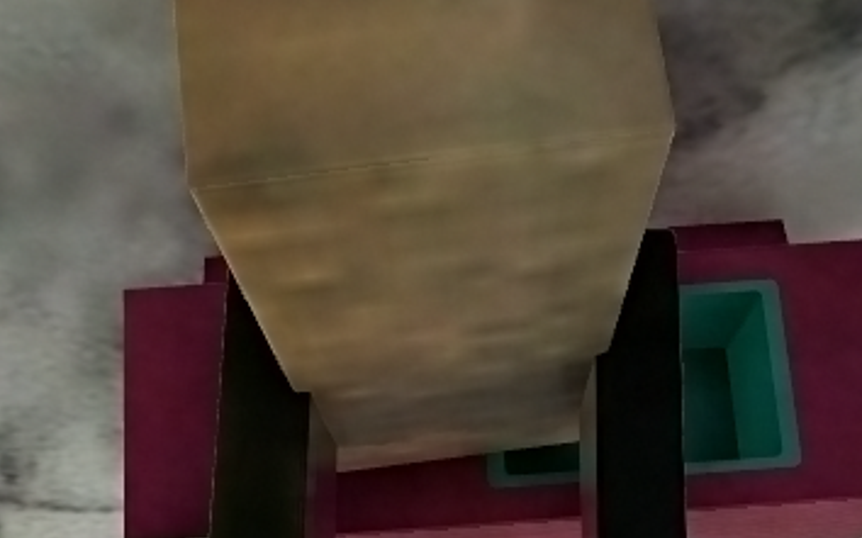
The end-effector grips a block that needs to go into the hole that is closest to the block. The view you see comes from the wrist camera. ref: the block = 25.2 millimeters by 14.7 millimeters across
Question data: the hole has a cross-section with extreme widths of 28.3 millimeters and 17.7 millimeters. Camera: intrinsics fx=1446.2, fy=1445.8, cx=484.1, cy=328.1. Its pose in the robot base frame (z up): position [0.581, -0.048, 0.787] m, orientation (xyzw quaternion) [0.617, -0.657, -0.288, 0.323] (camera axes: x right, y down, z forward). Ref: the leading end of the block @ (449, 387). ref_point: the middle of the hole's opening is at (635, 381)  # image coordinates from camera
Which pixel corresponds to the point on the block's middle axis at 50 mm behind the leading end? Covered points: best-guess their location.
(433, 209)
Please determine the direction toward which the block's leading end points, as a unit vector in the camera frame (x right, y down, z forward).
[0.00, 0.29, 0.96]
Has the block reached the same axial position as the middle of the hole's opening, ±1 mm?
yes
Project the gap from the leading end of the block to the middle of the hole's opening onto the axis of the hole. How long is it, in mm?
1 mm
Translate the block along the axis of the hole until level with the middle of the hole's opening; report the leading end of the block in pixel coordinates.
(450, 389)
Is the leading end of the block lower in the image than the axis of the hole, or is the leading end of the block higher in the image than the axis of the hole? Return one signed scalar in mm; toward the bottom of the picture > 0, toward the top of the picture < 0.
1
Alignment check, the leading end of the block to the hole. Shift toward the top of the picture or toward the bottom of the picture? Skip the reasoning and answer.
up
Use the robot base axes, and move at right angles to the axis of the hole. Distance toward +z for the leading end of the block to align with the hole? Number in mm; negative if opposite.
0
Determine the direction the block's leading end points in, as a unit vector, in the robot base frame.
[-0.93, 0.00, -0.38]
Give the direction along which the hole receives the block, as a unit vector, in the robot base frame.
[-0.92, 0.01, -0.39]
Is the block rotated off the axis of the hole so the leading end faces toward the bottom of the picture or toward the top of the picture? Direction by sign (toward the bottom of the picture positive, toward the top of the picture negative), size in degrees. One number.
1
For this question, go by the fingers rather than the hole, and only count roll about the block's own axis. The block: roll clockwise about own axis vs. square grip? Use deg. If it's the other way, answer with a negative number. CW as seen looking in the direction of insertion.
-8
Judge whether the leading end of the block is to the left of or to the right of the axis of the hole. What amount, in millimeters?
left, 19 mm
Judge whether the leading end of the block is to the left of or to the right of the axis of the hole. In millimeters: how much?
left, 19 mm
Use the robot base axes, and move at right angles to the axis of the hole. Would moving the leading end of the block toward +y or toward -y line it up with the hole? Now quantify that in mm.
-y, 19 mm
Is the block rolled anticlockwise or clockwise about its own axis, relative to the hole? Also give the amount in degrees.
anticlockwise, 3 deg
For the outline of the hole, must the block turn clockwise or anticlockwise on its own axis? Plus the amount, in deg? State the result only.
clockwise, 3 deg
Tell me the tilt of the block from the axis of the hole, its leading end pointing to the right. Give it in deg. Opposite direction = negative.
0
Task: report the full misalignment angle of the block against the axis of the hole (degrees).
1 deg
